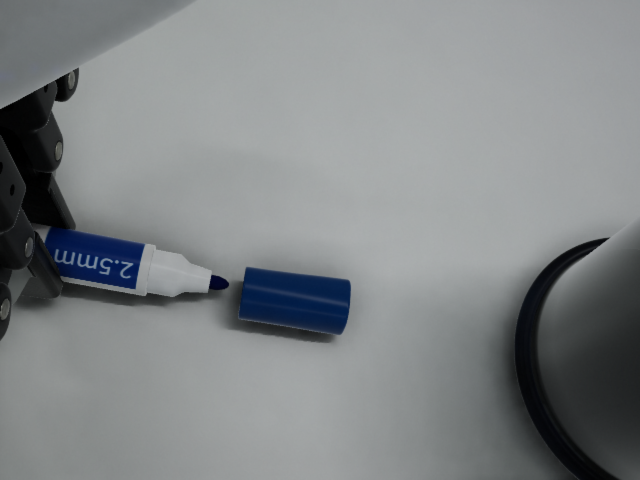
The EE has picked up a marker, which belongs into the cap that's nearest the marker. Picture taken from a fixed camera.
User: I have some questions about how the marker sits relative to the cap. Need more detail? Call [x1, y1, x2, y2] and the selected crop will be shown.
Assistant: [160, 250, 310, 400]
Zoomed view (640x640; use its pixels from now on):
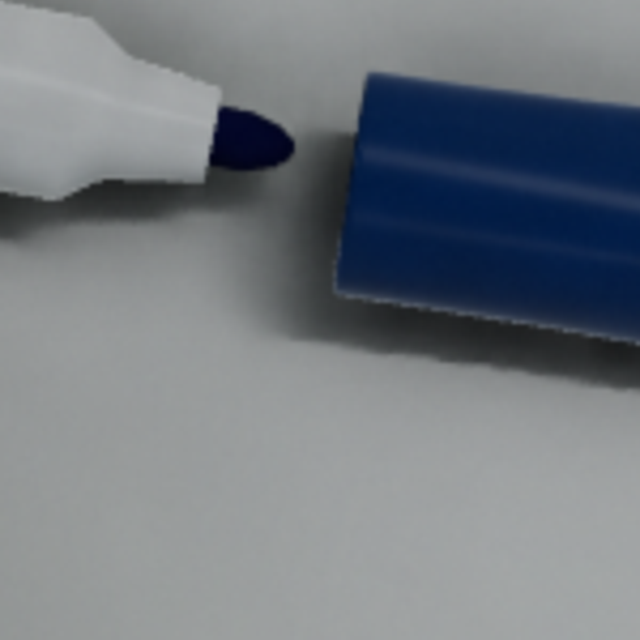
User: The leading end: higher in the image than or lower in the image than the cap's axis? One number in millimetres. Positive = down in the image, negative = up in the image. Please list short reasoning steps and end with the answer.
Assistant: Leading end at [294, 150], cap at [349, 181]
Gap along the axis ≈ 4.2 mm
Pushed straight in, it lands at [352, 158]
Its miss has a component of 22.7 px up in the image
Scale that way ≈ 13.98 px/mm
Offset = 22.7 / 13.98 = 1.6 mm
Final answer: -1.6
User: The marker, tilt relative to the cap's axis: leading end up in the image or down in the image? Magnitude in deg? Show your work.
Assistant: Leading end at [294, 150]
10 mm back along its center line: [156, 124]
If it were straight, that would be at [156, 130]
The difference has a component of 5.2 px up in the image
At about 14.0 px/mm, that's 5.2 / 14.0 = 0.4 mm
Its back end leans asin(0.4 / 10) = 2° that way, so its leading end points down in the image
Final answer: Down, 2°
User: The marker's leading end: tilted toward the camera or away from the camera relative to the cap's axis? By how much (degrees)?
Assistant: Away, 4°
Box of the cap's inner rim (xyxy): [334, 85, 363, 277]
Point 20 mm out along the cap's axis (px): [68, 140]
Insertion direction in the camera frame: [0.98, 0.15, 0.09]
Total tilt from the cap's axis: 4°
